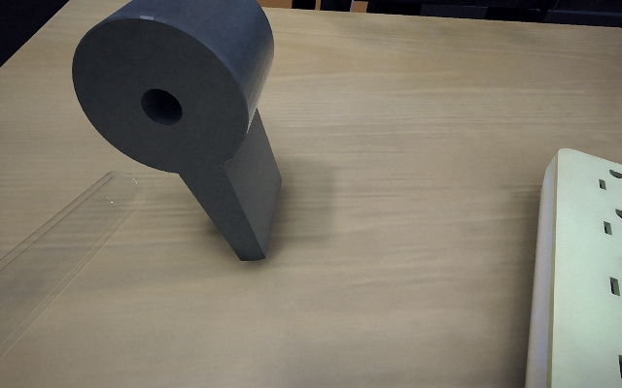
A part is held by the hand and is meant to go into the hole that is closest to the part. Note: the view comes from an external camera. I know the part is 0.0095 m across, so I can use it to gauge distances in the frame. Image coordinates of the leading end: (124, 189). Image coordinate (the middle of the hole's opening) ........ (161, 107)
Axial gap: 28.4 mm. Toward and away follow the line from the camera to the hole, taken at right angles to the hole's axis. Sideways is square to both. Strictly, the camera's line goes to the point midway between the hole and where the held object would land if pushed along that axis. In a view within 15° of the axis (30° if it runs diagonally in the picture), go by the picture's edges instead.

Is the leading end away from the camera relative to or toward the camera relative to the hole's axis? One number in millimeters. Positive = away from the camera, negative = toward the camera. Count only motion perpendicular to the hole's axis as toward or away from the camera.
+2.0
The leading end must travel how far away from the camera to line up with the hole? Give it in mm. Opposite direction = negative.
-2.0
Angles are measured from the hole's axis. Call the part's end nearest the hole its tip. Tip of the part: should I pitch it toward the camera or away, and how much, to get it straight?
Toward, 11.4°
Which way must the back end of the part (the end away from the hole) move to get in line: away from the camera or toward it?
Away from the camera
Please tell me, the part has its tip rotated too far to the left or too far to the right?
Too far to the right.
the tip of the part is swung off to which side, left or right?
right
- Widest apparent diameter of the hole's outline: 45 px
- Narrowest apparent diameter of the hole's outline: 32 px
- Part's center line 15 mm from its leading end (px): (83, 227)
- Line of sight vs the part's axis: 39.7°
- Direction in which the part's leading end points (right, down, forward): [0.06, -0.47, 0.88]
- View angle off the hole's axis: 38.5°
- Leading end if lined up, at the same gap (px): (111, 175)
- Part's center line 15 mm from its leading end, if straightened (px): (88, 242)
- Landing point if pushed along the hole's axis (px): (170, 120)
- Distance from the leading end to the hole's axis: 4.1 mm
